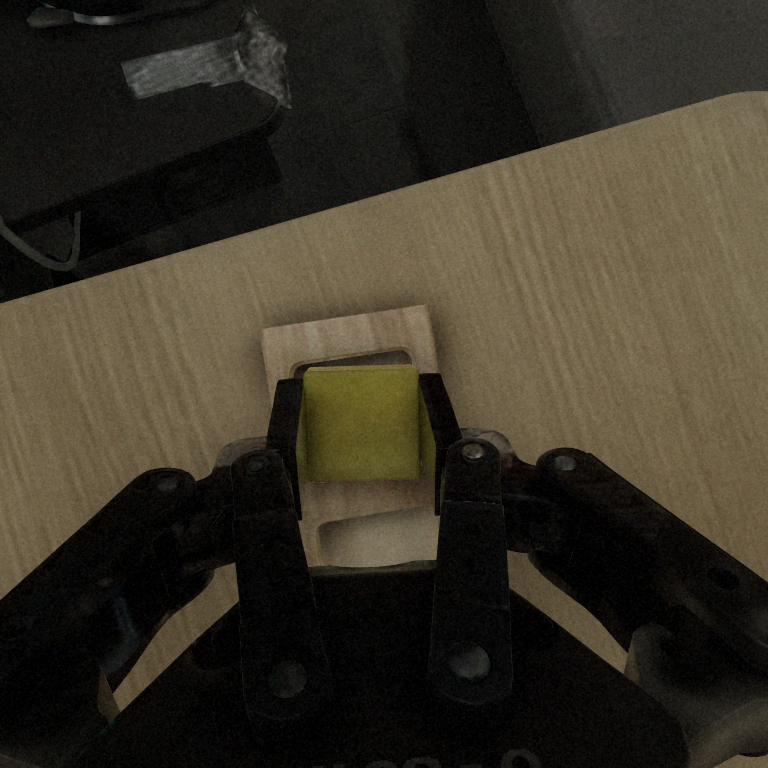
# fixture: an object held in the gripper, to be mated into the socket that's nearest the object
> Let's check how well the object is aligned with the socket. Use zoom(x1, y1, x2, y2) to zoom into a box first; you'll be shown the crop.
zoom(250, 290, 490, 530)
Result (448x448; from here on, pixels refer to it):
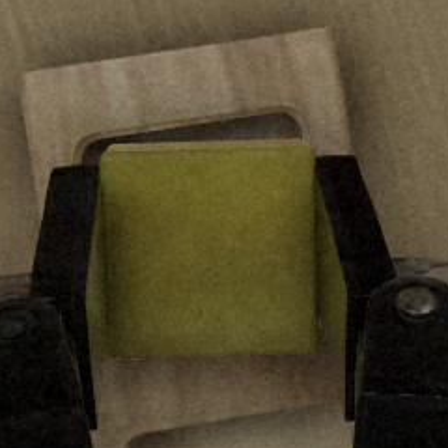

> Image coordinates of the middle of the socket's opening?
(205, 233)

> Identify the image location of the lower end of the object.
(209, 236)

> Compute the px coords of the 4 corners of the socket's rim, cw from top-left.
(70, 137), (304, 101), (340, 328), (104, 366)

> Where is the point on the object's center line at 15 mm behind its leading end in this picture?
(210, 252)

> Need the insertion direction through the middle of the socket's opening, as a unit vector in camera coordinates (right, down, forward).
[-0.05, 0.04, 1.00]

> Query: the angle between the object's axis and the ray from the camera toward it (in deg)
9°

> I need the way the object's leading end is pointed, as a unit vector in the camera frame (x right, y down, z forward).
[-0.05, -0.10, 0.99]

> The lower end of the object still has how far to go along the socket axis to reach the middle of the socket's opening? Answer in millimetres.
Unclear when looking along the axis: probably 0 to 21 mm. A side view would settle it.

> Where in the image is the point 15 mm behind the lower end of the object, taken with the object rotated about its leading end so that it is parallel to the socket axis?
(210, 237)

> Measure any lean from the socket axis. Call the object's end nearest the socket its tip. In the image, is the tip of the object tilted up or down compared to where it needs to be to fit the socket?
up

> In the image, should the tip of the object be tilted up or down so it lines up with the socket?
down

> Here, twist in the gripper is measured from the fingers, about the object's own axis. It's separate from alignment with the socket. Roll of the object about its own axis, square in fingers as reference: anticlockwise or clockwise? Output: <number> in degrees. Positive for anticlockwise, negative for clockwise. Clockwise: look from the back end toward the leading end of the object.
-1

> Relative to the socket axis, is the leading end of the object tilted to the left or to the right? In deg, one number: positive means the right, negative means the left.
0

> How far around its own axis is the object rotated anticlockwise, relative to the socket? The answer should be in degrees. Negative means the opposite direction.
-7

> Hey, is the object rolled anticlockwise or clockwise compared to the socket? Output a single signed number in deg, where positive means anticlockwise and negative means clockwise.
-7

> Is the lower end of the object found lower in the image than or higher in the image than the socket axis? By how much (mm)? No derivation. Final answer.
lower, 0.4 mm

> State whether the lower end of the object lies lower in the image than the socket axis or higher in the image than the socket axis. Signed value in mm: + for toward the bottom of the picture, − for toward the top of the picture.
0.4
